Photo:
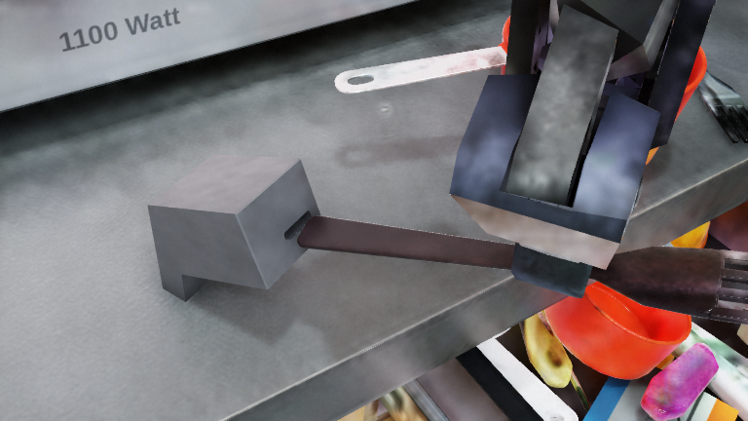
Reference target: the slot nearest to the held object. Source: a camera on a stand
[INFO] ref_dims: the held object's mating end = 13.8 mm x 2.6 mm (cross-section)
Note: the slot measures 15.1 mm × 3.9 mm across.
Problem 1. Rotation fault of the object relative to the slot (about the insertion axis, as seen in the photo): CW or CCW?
CCW
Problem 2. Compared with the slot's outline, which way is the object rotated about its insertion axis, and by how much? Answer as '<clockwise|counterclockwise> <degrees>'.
counterclockwise 12
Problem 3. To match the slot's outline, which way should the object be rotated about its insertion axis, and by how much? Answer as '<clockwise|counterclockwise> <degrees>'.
clockwise 12
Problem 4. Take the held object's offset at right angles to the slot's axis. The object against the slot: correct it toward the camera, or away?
away
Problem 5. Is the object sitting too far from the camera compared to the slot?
No
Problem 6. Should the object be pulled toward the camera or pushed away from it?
pushed
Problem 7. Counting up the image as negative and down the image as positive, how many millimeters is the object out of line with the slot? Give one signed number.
+1 mm
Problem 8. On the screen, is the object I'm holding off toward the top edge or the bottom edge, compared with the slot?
bottom
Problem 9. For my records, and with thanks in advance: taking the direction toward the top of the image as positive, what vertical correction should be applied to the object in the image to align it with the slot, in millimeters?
+1 mm
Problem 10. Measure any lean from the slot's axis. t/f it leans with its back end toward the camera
false
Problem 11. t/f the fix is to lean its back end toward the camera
true
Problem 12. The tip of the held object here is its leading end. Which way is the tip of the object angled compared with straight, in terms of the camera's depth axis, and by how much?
Toward the camera, 7°
